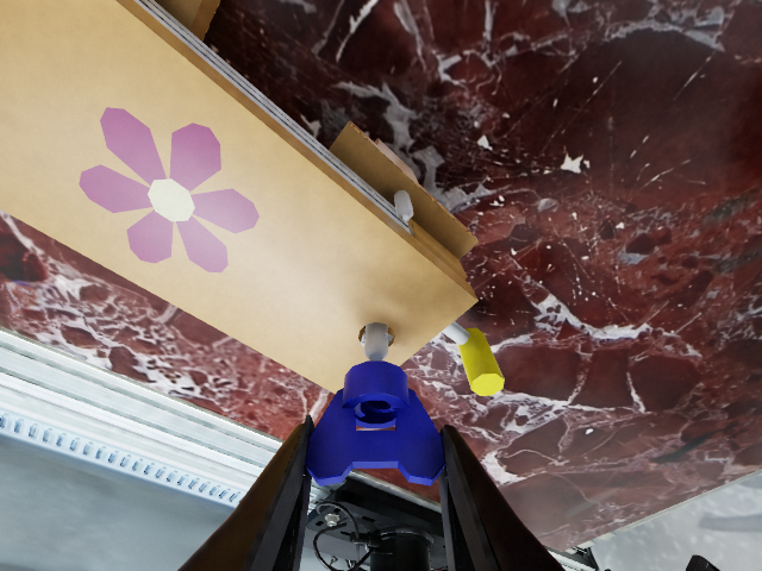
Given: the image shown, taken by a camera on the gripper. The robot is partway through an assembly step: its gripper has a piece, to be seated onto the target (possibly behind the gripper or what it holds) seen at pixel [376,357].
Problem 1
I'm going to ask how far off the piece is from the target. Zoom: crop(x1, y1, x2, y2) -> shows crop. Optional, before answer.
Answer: crop(270, 310, 430, 470)
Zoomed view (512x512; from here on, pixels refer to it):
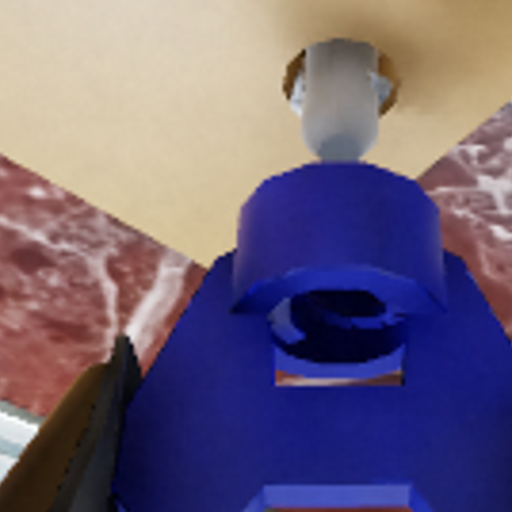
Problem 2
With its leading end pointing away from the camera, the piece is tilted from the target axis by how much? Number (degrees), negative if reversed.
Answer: -9
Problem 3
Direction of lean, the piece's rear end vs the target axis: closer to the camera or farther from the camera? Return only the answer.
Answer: farther
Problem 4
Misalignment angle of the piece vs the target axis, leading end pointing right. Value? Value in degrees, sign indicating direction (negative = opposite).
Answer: 0
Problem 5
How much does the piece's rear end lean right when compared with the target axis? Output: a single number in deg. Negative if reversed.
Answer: 0
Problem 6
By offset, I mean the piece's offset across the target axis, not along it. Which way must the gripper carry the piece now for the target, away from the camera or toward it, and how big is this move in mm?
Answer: Toward the camera, 1.8 mm.
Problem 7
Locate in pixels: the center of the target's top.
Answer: x=339, y=150
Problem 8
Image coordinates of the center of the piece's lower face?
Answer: x=339, y=219
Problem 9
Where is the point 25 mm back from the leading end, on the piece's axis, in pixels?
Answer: x=337, y=465
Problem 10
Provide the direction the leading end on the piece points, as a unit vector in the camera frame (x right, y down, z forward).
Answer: [-0.01, -0.63, 0.78]
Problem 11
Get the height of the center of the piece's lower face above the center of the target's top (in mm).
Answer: 8.6 mm
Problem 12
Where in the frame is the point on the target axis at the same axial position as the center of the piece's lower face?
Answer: x=338, y=207
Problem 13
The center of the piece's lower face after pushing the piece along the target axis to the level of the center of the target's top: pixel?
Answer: x=340, y=162
